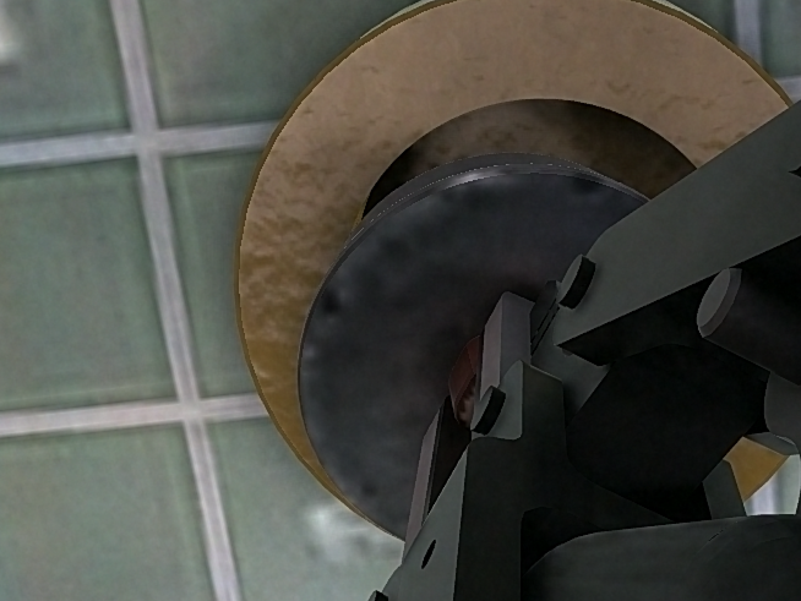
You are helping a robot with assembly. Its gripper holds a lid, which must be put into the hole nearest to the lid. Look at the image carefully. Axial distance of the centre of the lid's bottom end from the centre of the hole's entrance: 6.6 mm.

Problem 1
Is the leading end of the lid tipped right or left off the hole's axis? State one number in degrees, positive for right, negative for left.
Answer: -9

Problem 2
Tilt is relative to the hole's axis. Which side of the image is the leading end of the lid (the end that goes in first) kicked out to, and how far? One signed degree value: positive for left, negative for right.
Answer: 9°

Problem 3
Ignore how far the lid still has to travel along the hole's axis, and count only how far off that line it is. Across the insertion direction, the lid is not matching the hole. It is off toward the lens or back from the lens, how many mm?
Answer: Back from the lens, 3 mm.

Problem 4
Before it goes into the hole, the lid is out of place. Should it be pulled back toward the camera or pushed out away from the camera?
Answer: Pulled back

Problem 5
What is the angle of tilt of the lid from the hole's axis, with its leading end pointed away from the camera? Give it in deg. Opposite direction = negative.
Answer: -7

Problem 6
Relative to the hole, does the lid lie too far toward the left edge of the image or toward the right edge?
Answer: It lies too far toward the left edge.

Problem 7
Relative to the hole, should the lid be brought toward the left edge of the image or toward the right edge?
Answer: It should be brought toward the right edge.
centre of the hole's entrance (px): [541, 298]
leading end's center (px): [504, 327]
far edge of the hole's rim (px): [534, 481]
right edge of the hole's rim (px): [742, 305]
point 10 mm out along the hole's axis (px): [541, 318]
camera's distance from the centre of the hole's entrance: 19.9 cm
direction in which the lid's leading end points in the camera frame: [-0.13, -0.40, 0.91]
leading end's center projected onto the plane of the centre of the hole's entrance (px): [505, 313]
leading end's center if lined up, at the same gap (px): [541, 311]
